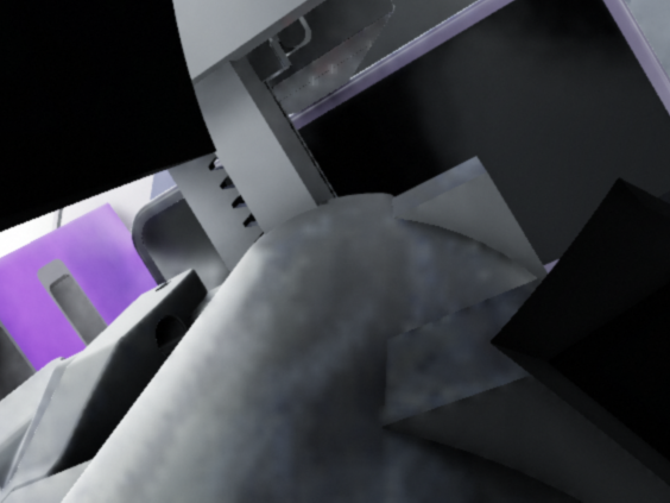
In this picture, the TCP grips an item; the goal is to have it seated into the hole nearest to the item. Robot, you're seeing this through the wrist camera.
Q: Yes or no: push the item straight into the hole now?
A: No. Swing the item's tail end 5° toward the top of the picture and 7° further from the camera, pivoting on its leading end. Move the item 7.7 mm toward the bottom of the picture. Then slide it straight in.
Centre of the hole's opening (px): [124, 374]
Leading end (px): [181, 311]
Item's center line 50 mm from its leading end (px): [299, 250]
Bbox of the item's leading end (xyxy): [126, 229, 232, 397]
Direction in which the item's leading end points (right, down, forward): [-0.82, 0.49, 0.30]
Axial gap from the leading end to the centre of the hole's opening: 31.2 mm
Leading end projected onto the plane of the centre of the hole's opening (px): [114, 355]
